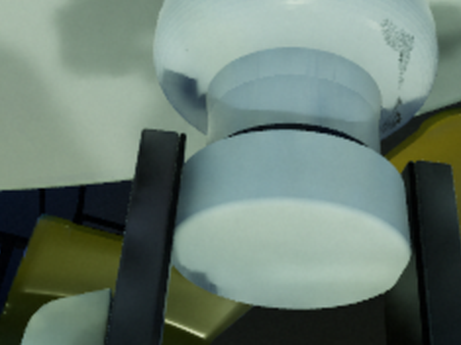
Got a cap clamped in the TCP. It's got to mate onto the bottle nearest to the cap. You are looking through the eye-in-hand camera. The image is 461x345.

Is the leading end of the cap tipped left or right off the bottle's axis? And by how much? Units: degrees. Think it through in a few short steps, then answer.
Leading end at (289, 194)
10 mm back along its center line: (288, 249)
If it were straight, that would be at (288, 249)
The difference has a component of 0.1 px left
At about 6.12 px/mm, that's 0.1 / 6.12 = 0.0 mm
Its rear end leans asin(0.0 / 10) = 0° that way
So: 0 deg
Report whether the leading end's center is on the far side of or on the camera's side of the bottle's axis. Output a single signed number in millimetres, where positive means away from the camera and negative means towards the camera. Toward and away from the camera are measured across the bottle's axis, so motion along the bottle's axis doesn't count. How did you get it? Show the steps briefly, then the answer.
Leading end at (289, 194), bottle at (292, 174)
Gap along the axis ≈ 2.7 mm
Pushed straight on, it lands at (289, 180)
Its miss has a component of 6.4 px away from the camera
Scale that way ≈ 2.97 px/mm
Offset = 6.4 / 2.97 = 2.2 mm
So: 2.2
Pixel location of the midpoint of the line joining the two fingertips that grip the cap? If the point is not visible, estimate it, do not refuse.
(290, 166)
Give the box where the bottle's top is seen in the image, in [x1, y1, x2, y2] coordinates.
[203, 123, 381, 216]
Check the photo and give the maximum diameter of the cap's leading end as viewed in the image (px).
228 px
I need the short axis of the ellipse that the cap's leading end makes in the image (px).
115 px
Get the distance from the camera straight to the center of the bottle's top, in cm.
12.7 cm
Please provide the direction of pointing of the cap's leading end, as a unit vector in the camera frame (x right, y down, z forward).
[0.06, -0.71, 0.70]
